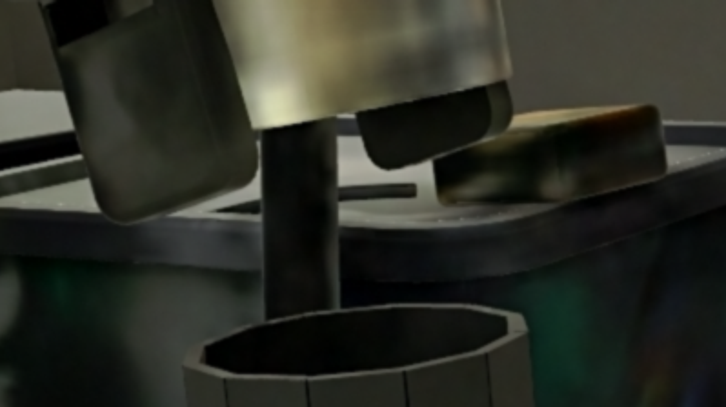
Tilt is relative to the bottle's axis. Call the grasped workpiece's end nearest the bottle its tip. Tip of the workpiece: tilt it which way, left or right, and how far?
5.3° to the left
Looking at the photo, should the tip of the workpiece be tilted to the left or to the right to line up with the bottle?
To the left.
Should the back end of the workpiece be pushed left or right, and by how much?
Right, 5.3°
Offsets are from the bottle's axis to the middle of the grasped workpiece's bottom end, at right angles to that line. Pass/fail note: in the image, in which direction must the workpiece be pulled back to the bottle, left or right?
Right
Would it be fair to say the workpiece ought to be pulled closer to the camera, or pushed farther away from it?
pulled
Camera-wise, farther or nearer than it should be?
Farther
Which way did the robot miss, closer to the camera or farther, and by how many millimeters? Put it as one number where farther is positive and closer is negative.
+2.0 mm
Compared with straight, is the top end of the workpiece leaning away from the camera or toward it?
Away
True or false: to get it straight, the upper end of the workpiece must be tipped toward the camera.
True
